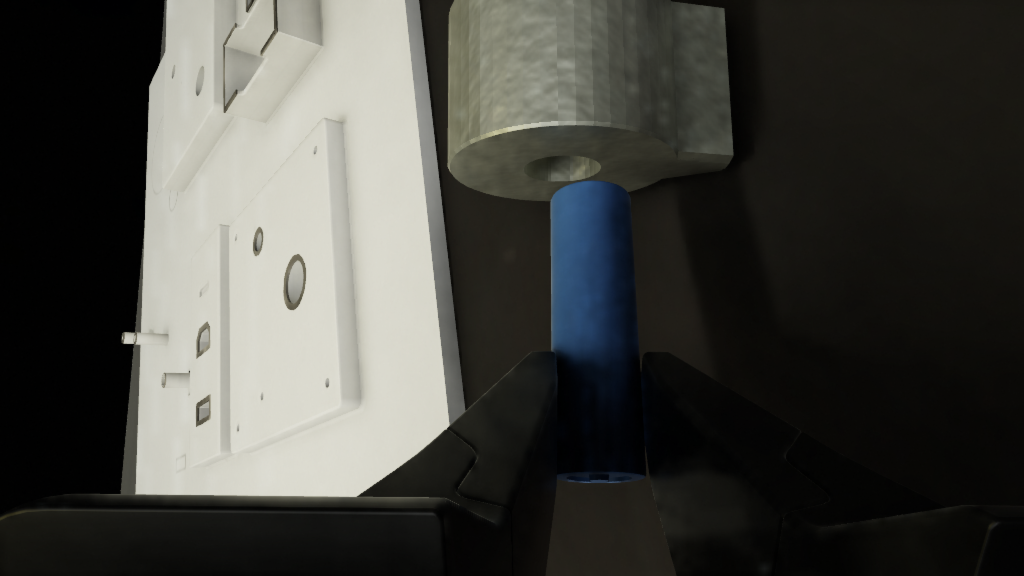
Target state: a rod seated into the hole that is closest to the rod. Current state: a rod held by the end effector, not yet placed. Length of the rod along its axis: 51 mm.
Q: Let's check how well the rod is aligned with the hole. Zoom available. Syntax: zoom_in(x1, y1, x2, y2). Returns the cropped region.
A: zoom_in(250, 0, 790, 540)
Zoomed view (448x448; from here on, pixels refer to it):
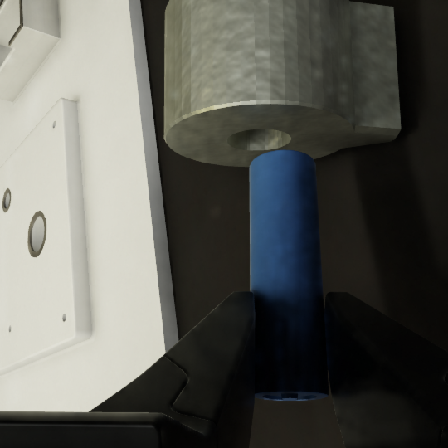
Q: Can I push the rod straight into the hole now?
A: Not yet. Tilt the rod's back end 13° away from the camera, pivoting on its leading end. Shift the rod 5 mm left and 7 mm away from the camera. Then push it straight in.
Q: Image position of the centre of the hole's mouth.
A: [258, 140]
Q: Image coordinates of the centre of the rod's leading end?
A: [282, 162]
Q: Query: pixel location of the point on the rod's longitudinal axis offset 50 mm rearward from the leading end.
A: [289, 396]
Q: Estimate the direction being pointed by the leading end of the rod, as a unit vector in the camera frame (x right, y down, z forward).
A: [0.01, -0.93, 0.37]
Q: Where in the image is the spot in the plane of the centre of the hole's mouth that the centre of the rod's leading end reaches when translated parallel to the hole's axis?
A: [281, 128]
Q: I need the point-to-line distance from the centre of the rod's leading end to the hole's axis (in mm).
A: 9 mm
